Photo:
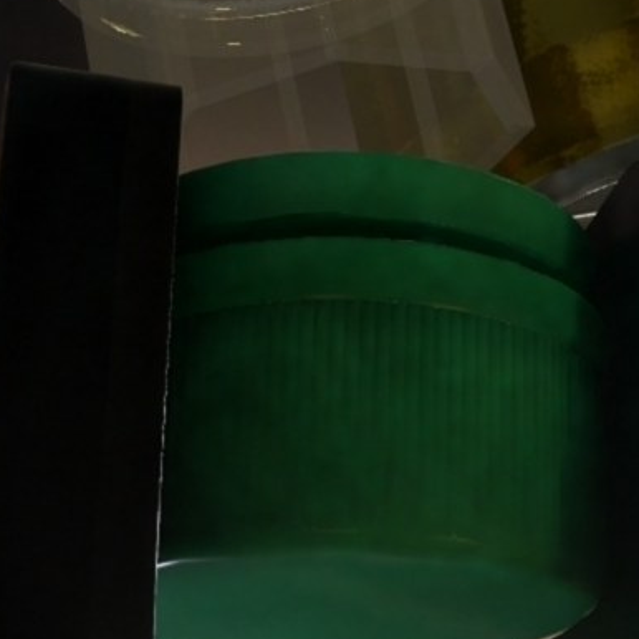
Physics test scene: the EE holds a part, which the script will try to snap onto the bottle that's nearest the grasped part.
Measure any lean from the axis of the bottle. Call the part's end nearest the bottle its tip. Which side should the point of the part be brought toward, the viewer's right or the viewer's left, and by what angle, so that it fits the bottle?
The viewer's left, 12°

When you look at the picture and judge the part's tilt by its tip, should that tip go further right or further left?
The tip should go further left.

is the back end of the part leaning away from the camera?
no

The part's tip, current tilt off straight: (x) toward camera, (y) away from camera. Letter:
y

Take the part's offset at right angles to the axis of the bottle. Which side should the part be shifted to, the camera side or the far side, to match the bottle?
The camera side, 5.5 mm.

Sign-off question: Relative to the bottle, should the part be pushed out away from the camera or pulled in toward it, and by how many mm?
In toward the camera, 5.5 mm

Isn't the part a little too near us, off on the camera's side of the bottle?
No
